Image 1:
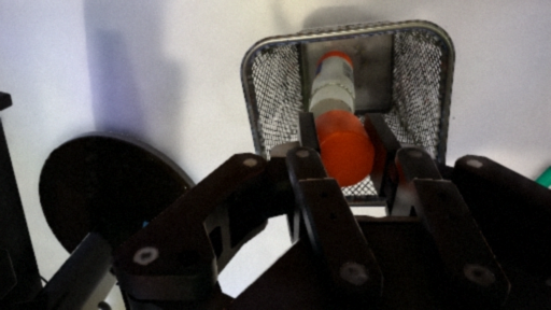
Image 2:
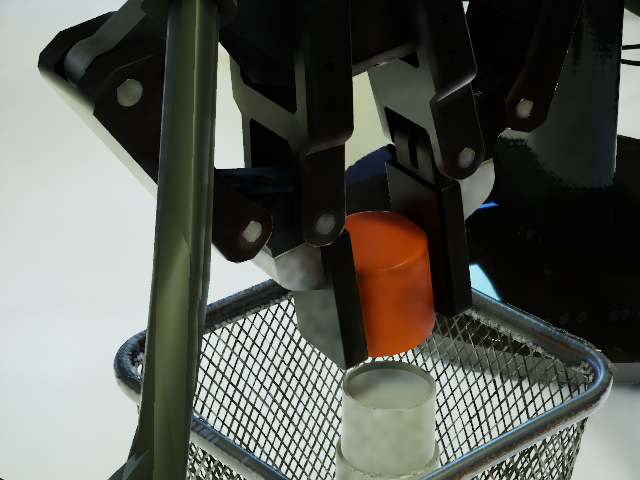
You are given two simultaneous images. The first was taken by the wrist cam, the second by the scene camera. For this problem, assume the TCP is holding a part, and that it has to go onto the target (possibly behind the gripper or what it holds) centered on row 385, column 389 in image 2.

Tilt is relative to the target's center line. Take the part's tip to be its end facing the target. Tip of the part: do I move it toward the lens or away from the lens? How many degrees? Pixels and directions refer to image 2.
Toward the lens, 7°
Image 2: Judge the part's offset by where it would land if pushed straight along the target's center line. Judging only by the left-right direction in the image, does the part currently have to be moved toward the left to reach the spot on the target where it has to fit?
No
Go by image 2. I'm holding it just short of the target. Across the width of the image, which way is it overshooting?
To the left.
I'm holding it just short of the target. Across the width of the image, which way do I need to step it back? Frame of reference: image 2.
To the right.
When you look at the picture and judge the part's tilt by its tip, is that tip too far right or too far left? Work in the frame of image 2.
The tip is too far right.
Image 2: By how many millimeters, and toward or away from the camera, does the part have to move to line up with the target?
1.1 mm away from the camera.
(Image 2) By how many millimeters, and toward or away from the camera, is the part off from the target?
1.1 mm toward the camera.
